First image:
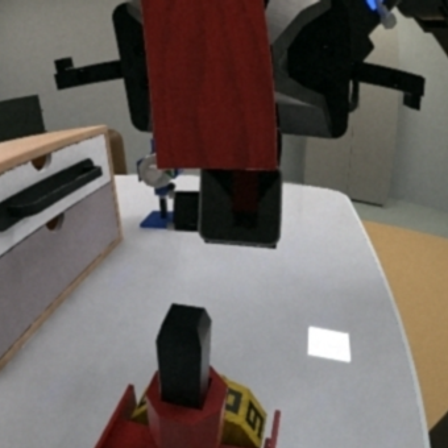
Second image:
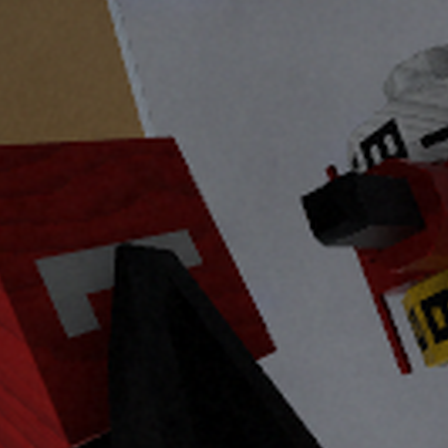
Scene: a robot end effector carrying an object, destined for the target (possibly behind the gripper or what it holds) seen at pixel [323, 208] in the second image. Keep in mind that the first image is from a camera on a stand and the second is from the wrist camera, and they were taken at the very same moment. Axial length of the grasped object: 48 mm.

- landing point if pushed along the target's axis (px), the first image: (223, 301)
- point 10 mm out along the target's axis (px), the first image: (182, 280)
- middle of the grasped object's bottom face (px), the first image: (225, 163)

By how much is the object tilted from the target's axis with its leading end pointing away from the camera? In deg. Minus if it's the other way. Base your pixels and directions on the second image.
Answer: 6

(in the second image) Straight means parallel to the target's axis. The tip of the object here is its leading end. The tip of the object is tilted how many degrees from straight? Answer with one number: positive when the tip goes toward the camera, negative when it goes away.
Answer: -6°
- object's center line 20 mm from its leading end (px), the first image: (220, 72)
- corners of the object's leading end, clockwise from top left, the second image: (103, 188), (173, 135), (278, 350), (196, 390)

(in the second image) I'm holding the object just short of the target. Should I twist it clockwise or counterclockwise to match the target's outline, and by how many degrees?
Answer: Clockwise, 8 degrees.

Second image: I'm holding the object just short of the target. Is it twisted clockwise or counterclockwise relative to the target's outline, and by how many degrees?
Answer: Counterclockwise, 8 degrees.
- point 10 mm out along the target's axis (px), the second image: (295, 206)

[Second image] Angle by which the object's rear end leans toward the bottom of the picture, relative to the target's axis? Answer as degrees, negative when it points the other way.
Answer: 8
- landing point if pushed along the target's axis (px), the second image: (303, 261)
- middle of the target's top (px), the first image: (183, 314)
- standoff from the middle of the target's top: 36 mm
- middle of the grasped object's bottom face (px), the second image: (185, 263)

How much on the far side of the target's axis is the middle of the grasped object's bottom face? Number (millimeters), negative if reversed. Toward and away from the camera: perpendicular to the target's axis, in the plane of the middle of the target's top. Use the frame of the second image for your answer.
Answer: 5

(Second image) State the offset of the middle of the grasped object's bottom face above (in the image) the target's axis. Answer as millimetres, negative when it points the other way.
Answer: -11

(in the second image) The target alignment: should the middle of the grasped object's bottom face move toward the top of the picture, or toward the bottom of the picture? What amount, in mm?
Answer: up, 11 mm
